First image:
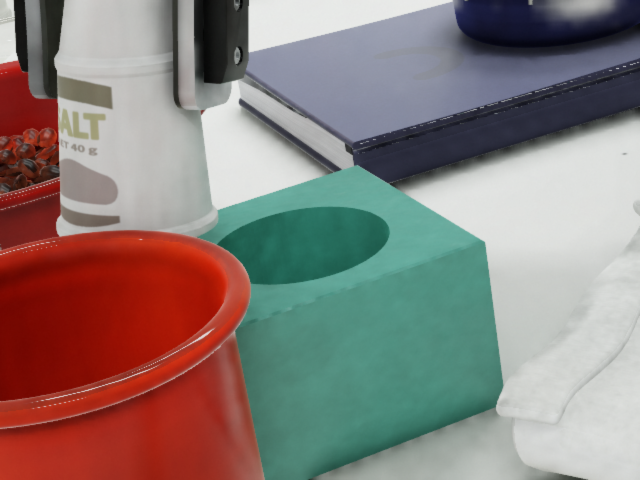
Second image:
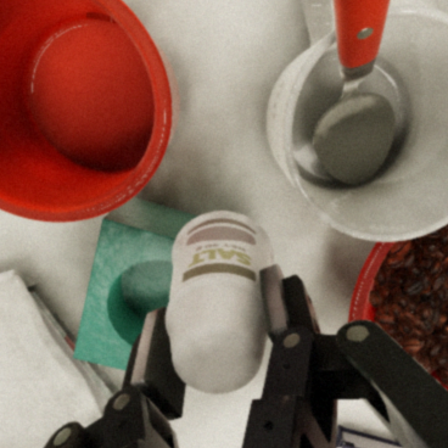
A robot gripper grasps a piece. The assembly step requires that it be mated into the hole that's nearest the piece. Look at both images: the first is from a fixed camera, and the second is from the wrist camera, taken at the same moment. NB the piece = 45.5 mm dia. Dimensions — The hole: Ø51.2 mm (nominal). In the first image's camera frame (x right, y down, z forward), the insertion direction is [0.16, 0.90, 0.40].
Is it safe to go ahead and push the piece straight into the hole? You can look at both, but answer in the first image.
Not yet. Swing the piece's rear end 8° left and 6° towards the camera, pivoting on its leading end. Shift the piece 43.8 mm right and 9.2 mm towards the camera. Then slide it straight in.
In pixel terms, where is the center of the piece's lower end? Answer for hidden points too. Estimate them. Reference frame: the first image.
(138, 225)
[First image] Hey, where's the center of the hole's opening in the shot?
(299, 243)
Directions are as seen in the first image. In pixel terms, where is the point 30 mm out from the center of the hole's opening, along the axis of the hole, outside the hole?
(282, 145)
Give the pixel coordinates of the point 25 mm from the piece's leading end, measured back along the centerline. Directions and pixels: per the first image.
(131, 139)
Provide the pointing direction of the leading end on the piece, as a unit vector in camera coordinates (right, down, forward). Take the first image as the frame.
[0.04, 0.96, 0.29]
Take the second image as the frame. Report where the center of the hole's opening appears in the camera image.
(159, 308)
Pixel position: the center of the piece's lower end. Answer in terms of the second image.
(223, 256)
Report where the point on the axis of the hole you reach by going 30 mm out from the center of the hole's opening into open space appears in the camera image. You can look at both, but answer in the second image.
(148, 339)
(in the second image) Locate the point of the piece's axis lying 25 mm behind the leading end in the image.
(221, 286)
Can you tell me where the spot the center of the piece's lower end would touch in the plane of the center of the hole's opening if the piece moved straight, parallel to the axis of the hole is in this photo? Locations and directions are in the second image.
(224, 248)
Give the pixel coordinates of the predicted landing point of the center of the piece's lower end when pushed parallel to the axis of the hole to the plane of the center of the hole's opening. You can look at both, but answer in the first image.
(146, 261)
